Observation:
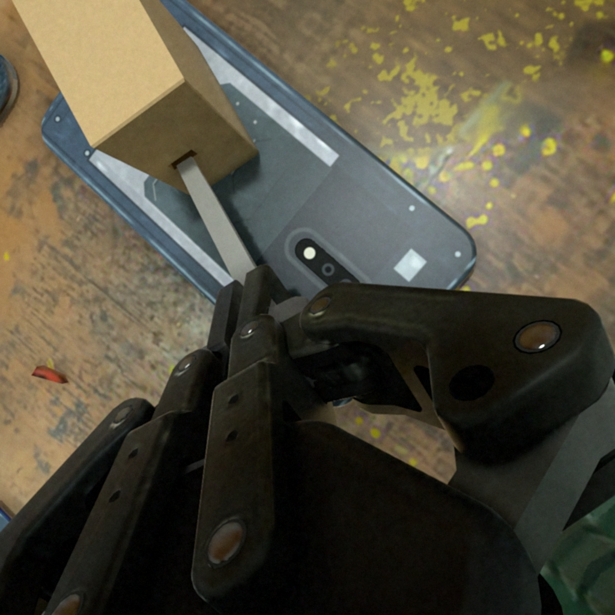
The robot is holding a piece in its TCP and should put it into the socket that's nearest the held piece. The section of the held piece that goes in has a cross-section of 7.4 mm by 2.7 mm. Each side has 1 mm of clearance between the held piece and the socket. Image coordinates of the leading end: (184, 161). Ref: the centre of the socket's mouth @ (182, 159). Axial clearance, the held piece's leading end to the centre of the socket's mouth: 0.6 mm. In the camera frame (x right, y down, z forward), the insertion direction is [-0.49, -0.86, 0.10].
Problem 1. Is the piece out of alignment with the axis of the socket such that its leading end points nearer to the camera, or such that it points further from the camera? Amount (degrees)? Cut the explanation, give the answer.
nearer, 3 degrees
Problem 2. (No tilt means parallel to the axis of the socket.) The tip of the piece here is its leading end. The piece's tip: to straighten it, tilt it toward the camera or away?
Away, by 3°.
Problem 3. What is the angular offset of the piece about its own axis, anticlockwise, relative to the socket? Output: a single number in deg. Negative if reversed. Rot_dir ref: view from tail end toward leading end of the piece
-1
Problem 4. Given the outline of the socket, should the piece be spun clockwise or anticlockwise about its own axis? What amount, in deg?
anticlockwise, 1 degree
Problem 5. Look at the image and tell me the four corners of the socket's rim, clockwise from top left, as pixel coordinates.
(167, 166), (191, 149), (197, 153), (174, 170)
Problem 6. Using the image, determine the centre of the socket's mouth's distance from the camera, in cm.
17.1 cm
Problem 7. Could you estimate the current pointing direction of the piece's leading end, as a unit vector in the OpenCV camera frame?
[-0.48, -0.88, 0.05]
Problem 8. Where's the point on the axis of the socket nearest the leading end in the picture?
(183, 161)
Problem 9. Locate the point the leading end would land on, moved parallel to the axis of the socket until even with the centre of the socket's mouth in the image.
(183, 160)
